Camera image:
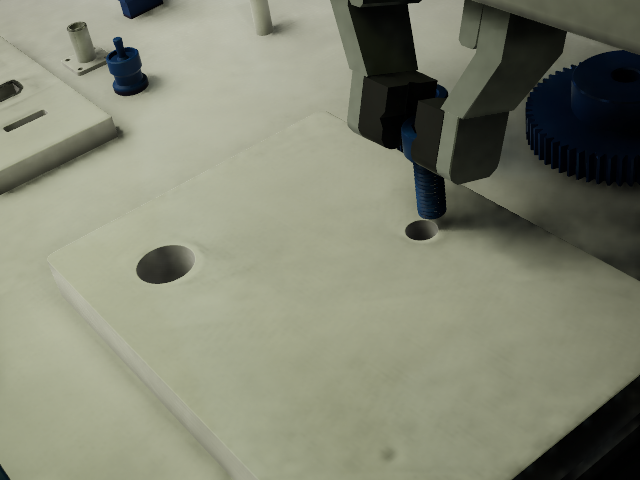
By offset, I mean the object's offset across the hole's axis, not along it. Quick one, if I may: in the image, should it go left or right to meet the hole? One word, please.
left

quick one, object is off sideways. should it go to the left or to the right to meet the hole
to the left

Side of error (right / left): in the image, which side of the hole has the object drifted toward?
Right

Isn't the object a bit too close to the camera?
No

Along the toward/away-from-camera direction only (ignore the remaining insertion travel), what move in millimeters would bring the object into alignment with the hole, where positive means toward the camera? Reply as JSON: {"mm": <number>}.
{"mm": 2.6}
